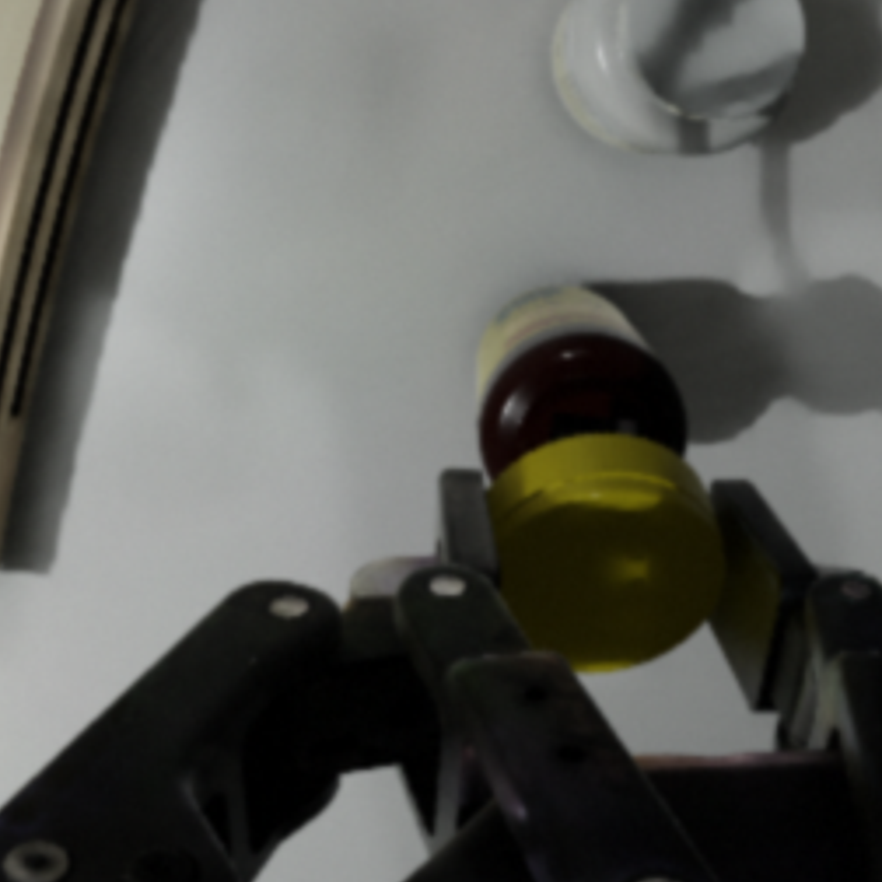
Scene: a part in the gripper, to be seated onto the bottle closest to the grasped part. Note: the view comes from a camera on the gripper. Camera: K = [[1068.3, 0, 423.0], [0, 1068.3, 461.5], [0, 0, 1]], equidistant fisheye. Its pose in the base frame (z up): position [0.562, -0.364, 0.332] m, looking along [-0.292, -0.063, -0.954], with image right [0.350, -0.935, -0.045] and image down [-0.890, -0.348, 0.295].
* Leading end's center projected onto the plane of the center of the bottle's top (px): (563, 432)
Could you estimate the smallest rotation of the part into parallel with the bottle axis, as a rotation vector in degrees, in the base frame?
[-10, 17, 0]
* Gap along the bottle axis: 60.8 mm
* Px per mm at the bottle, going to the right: 4.5
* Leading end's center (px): (592, 531)
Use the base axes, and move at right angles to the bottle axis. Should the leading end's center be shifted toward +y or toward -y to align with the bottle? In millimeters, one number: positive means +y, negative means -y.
-9.0
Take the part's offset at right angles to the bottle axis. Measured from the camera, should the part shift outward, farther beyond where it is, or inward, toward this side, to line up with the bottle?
Outward
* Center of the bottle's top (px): (593, 463)
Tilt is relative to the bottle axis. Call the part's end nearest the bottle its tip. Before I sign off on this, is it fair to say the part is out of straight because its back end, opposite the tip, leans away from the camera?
Yes
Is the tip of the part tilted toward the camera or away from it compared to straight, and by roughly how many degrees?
Toward the camera, 19°
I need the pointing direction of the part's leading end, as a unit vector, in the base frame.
[0.30, 0.16, -0.94]
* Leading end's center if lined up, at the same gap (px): (631, 570)
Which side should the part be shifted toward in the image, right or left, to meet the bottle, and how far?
Right, 4.3 mm
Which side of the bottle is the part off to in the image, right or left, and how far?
Left, 4.3 mm
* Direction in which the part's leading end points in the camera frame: [-0.01, -0.60, 0.80]
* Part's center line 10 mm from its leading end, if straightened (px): (599, 554)
